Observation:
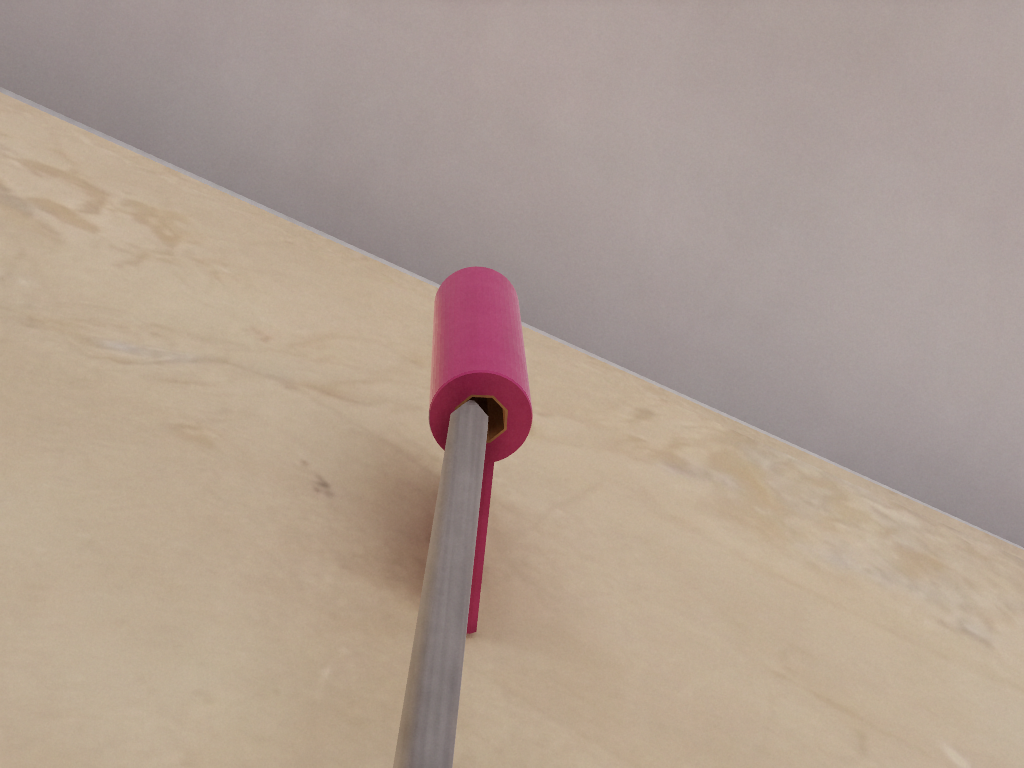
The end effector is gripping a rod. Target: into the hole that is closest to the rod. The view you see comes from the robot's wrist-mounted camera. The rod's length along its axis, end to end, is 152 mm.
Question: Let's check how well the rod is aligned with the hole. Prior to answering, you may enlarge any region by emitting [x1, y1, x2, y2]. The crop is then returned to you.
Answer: [380, 320, 550, 490]
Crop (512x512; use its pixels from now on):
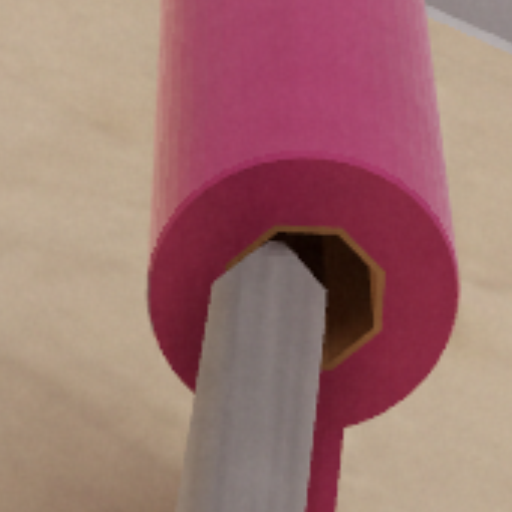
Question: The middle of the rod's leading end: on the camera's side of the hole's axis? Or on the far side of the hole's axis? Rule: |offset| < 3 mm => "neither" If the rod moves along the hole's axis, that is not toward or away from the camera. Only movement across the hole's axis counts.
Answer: camera's side
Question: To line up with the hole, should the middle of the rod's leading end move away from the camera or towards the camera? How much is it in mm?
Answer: away, 4.4 mm
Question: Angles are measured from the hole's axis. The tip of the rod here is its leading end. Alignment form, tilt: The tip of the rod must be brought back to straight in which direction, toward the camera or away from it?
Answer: The tip must be brought back 2° away from the camera.
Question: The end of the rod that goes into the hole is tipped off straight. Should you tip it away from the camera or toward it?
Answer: away
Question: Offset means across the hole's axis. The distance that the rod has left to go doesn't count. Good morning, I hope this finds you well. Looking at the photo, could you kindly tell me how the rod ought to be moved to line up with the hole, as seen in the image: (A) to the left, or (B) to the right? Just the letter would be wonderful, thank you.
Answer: B
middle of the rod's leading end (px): (275, 253)
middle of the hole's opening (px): (303, 298)
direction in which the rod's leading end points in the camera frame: [0.03, -0.46, 0.89]
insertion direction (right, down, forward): [-0.04, -0.42, 0.90]
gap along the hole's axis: 3.2 mm
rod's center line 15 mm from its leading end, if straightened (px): (278, 384)
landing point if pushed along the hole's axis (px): (275, 227)
